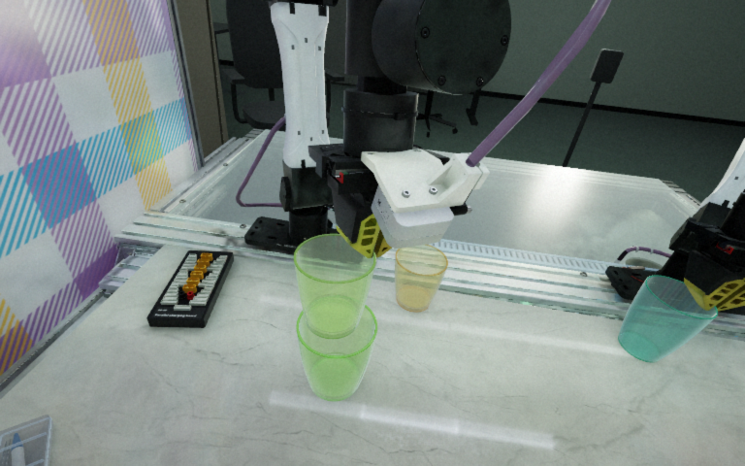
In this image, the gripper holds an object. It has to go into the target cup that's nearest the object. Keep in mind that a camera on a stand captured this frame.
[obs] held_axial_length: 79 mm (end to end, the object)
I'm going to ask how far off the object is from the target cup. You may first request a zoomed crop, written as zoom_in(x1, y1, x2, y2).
zoom_in(280, 200, 460, 380)
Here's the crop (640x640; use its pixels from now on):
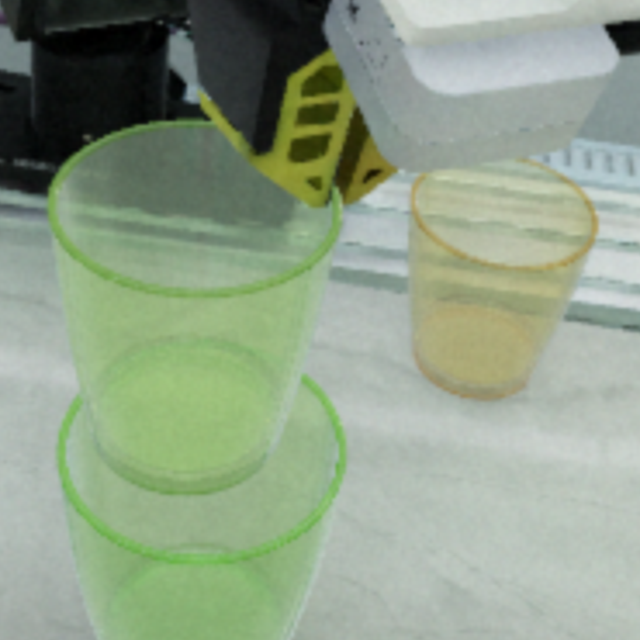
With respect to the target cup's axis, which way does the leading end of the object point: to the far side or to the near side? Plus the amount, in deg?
Near side, 2 degrees
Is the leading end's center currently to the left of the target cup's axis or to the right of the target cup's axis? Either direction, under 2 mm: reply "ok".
Left
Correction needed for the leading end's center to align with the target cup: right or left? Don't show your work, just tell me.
Right
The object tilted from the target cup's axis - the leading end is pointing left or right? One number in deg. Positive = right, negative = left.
0
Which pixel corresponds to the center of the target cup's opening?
(203, 440)
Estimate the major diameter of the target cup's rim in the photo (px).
273 px
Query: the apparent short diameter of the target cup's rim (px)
208 px
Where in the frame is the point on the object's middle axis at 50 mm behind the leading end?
(192, 288)
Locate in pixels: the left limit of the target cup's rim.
(65, 437)
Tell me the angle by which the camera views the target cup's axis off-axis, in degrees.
42 degrees
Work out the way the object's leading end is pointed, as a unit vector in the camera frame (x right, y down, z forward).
[-0.09, 0.84, 0.53]
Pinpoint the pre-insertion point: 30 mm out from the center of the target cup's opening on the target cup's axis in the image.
(207, 365)
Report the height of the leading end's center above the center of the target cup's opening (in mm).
9 mm
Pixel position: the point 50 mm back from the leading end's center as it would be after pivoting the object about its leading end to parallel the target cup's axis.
(192, 291)
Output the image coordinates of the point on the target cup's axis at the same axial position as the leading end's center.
(204, 419)
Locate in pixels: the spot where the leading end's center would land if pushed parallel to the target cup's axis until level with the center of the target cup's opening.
(185, 445)
